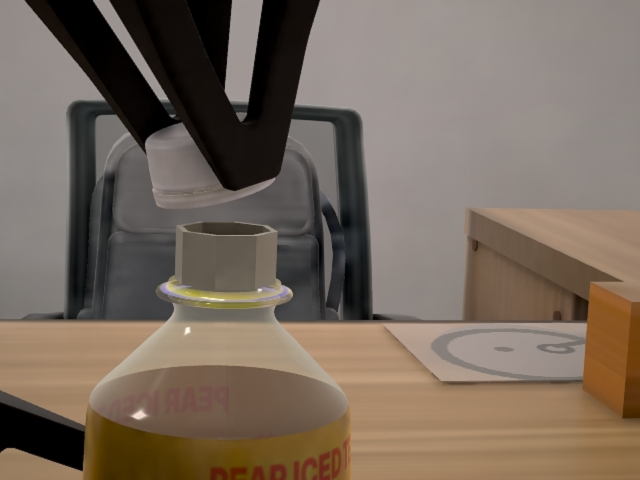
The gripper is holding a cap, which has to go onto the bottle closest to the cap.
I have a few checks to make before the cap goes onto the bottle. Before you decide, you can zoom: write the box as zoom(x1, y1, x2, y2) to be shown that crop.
zoom(100, 100, 320, 320)
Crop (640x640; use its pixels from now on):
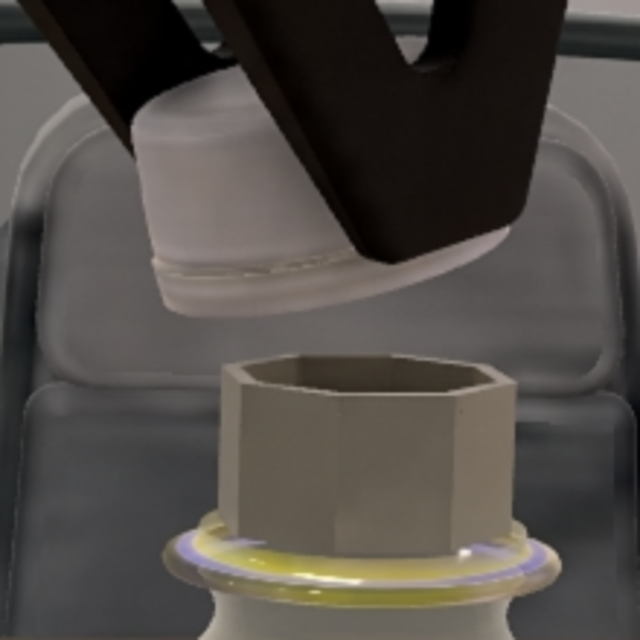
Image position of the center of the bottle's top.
(368, 373)
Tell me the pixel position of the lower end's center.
(337, 261)
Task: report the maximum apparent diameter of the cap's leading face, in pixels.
355 px
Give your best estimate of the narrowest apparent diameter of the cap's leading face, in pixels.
79 px
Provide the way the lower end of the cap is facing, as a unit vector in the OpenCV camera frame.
[0.19, 0.94, 0.28]
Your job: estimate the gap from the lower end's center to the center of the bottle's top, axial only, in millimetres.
7.2 mm
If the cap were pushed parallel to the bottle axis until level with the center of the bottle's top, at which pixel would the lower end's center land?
(334, 346)
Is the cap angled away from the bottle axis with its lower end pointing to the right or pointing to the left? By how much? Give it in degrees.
right, 14 deg
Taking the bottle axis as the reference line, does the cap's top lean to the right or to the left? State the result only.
left
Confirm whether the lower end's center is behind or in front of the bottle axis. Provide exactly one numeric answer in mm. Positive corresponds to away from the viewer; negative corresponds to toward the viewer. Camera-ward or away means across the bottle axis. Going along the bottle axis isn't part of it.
15.3
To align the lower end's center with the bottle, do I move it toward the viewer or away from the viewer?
toward
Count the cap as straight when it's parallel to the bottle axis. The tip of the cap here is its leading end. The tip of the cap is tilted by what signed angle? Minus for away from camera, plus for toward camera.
-7°
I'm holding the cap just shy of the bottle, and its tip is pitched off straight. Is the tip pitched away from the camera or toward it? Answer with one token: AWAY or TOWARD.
AWAY
